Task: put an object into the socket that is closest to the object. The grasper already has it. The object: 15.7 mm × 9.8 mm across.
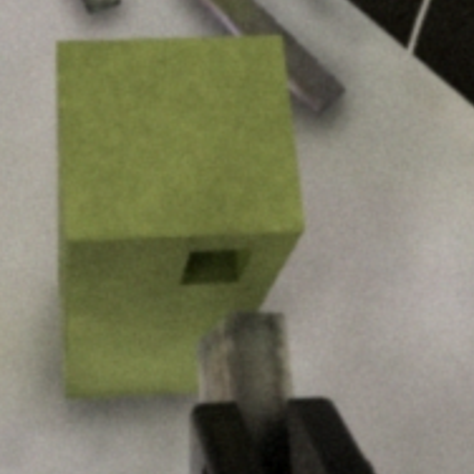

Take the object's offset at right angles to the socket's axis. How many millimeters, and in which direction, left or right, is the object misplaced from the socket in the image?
3.0 mm, right

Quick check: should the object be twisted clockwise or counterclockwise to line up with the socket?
counterclockwise

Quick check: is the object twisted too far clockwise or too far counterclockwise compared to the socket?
clockwise

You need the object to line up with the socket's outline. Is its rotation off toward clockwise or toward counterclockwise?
It's off toward clockwise.

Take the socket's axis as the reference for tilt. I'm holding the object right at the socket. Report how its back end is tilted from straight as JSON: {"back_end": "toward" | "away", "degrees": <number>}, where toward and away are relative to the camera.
{"back_end": "toward", "degrees": 5}

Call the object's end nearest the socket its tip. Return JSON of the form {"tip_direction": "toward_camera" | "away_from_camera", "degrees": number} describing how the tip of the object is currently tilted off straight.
{"tip_direction": "away_from_camera", "degrees": 5}

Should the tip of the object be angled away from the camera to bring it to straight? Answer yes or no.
no

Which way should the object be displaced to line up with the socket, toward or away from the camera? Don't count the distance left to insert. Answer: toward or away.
toward

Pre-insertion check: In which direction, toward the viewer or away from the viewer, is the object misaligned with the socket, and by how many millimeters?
Away from the viewer, 3.2 mm
